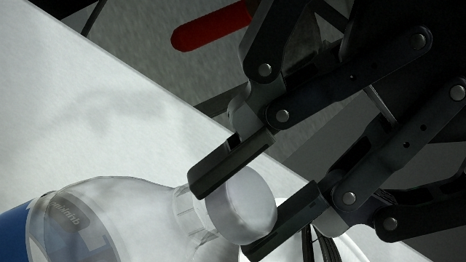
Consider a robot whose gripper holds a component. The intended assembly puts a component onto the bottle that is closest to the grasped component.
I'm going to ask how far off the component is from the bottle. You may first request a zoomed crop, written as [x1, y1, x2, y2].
[160, 122, 300, 262]
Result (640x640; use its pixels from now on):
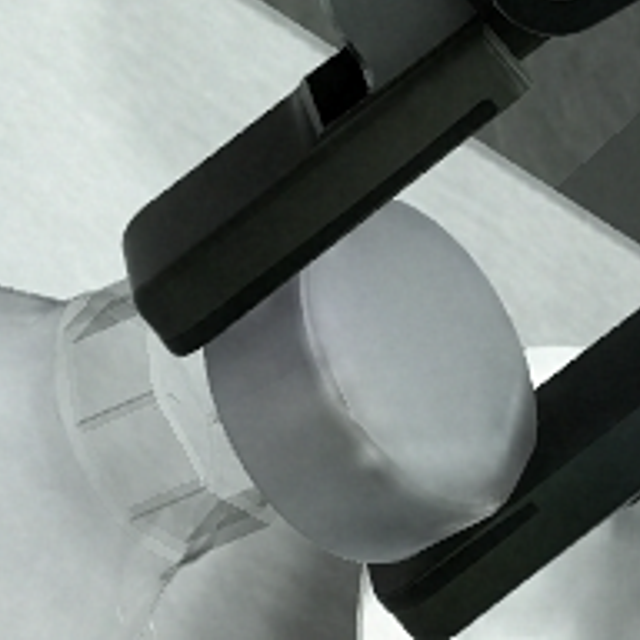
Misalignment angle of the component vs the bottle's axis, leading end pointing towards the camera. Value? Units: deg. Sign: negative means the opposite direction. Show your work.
Leading end at (319, 405)
10 mm back along its center line: (405, 359)
If it were straight, that would be at (417, 363)
The difference has a component of 7.7 px closer to the camera
At about 5.26 px/mm, that's 7.7 / 5.26 = 1.5 mm
Its tail end leans asin(1.5 / 10) = 9° that way, so its leading end points farther from the camera
Answer: -9
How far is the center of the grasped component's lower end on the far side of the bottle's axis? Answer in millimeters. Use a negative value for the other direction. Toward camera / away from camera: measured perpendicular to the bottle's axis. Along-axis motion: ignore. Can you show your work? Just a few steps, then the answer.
Leading end at (319, 405), bottle at (224, 389)
Gap along the axis ≈ 7.5 mm
Pushed straight on, it lands at (246, 436)
Its miss has a component of 2.2 px farther from the camera
Scale that way ≈ 5.44 px/mm
Offset = 2.2 / 5.44 = 0.4 mm
Answer: +0.4
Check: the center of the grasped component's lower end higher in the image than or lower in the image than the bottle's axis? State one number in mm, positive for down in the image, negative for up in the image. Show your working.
Leading end at (319, 405), bottle at (224, 389)
Gap along the axis ≈ 7.5 mm
Pushed straight on, it lands at (246, 436)
Its miss has a component of 52.2 px down in the image
Scale that way ≈ 11.83 px/mm
Offset = 52.2 / 11.83 = 4.4 mm
Answer: +4.4
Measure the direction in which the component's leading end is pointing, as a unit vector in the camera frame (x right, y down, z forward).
[-0.72, 0.41, 0.56]
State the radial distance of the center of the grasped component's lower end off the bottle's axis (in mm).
4.4
